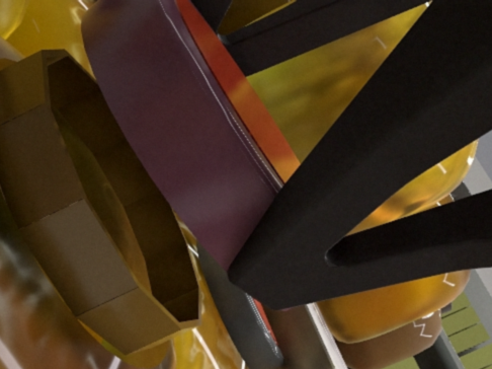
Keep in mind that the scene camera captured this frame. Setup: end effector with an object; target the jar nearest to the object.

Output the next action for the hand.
Swing the object's back end 8 deg toward the bottom of the picture and 8 deg to the far side, pivoting on its leading end. Shift the object 0.9 mm toward the top of the picture and 4.4 mm to the near side. Then guide it straight on.

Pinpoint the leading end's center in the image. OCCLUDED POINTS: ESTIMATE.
(204, 162)

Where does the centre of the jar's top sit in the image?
(135, 190)

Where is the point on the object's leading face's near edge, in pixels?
(159, 190)

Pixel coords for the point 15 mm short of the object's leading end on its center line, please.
(263, 122)

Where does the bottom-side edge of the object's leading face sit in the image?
(296, 298)

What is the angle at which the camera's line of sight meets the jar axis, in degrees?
77 deg

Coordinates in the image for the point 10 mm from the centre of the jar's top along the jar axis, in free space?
(178, 170)

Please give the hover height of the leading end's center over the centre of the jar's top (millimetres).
15.2 mm

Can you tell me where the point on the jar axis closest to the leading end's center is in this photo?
(201, 159)

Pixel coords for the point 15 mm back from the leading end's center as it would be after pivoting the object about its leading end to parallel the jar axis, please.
(268, 131)

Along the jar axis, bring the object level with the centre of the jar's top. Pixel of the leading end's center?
(141, 192)
